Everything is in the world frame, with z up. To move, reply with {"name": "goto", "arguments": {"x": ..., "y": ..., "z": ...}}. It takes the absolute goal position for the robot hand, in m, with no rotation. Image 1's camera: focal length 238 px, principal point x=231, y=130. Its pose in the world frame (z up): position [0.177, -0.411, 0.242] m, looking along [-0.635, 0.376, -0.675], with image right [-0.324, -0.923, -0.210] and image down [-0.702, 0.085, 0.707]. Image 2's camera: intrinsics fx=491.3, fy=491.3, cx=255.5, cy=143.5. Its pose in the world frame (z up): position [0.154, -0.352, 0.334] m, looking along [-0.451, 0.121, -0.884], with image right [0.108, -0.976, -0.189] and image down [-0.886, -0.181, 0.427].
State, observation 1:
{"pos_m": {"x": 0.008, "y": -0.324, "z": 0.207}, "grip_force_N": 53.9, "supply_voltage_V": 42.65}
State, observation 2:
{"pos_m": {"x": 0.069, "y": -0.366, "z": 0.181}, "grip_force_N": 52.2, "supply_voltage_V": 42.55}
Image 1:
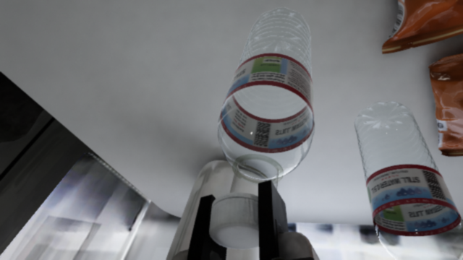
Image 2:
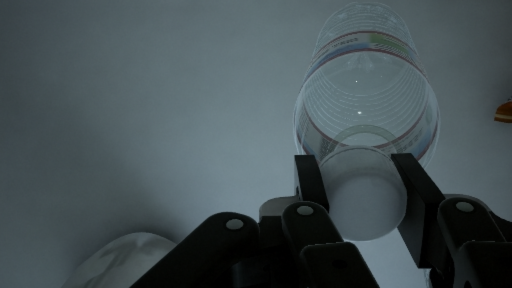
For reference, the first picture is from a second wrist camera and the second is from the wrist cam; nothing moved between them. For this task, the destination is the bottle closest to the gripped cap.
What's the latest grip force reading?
52.2 N

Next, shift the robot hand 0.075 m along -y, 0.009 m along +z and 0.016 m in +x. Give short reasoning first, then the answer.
Now at {"x": 0.069, "y": -0.366, "z": 0.181}
Move by {"x": 0.016, "y": -0.075, "z": 0.009}
x: 0.069 + 0.016 = 0.085
y: -0.366 - 0.075 = -0.441
z: 0.181 + 0.009 = 0.190
Final answer: {"name": "goto", "arguments": {"x": 0.085, "y": -0.441, "z": 0.190}}
